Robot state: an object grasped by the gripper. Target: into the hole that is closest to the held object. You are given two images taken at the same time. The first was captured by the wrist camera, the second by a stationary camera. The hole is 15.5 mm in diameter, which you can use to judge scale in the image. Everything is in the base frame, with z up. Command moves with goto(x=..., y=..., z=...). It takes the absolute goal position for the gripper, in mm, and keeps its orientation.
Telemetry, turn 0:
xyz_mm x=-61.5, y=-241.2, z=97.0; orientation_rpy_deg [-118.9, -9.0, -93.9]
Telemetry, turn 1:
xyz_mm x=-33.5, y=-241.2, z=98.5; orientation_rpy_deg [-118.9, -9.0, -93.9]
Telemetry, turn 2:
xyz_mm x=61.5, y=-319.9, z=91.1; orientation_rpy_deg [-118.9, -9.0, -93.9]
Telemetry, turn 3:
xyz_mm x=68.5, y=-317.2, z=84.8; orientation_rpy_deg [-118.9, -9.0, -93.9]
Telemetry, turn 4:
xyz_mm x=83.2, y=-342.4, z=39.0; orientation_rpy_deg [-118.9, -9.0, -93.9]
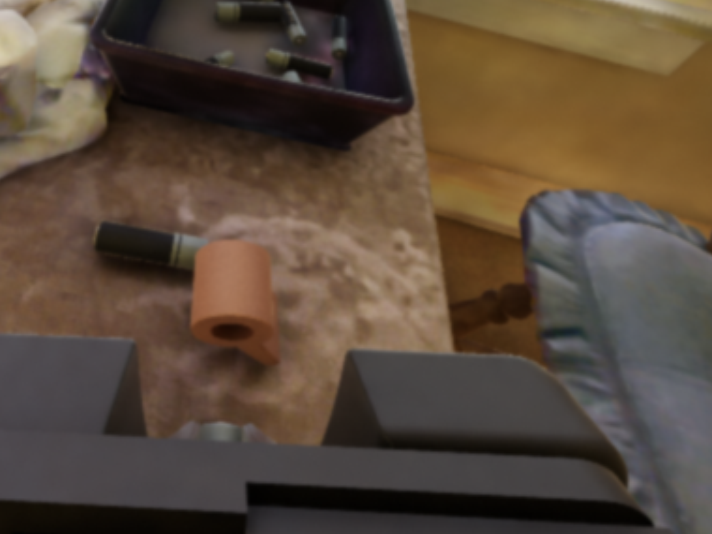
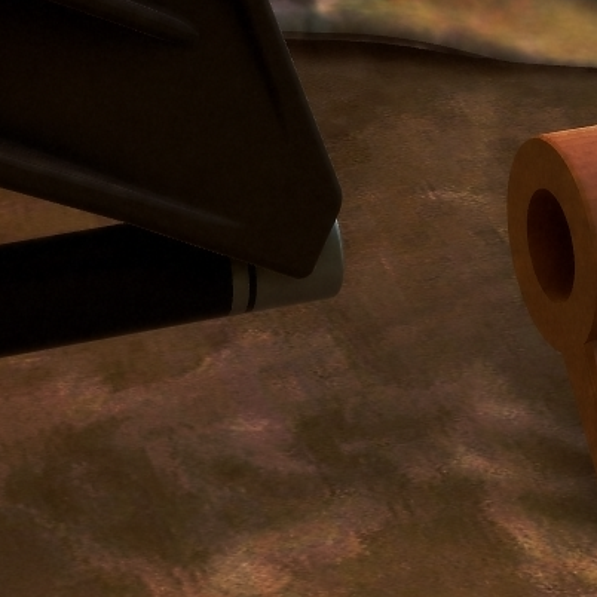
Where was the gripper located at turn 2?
x=61.5, y=-319.9, z=91.1
